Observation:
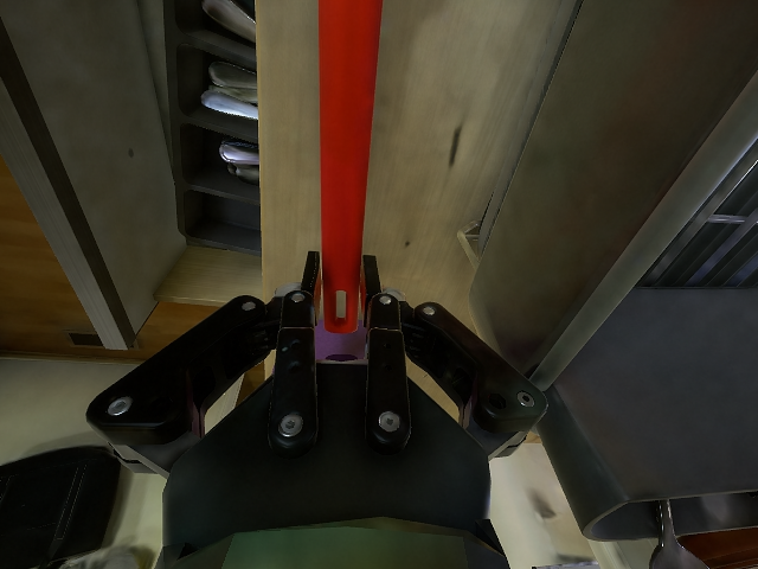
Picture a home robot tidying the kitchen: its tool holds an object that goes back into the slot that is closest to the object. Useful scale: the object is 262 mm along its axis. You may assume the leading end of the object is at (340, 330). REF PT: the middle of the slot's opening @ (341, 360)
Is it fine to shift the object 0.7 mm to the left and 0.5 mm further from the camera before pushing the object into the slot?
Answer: No. Swing the object's back end 3 degrees to the left, pivoting on its leading end. Then make that move, and slide it straight in.

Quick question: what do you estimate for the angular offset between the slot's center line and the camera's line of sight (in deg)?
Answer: 36

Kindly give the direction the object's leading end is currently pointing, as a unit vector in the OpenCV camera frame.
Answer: [-0.10, 0.77, 0.63]

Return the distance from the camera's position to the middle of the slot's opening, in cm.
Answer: 22.5 cm

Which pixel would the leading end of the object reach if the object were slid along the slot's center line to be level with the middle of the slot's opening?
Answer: (342, 360)

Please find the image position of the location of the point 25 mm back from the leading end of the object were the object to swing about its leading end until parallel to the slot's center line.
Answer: (339, 301)
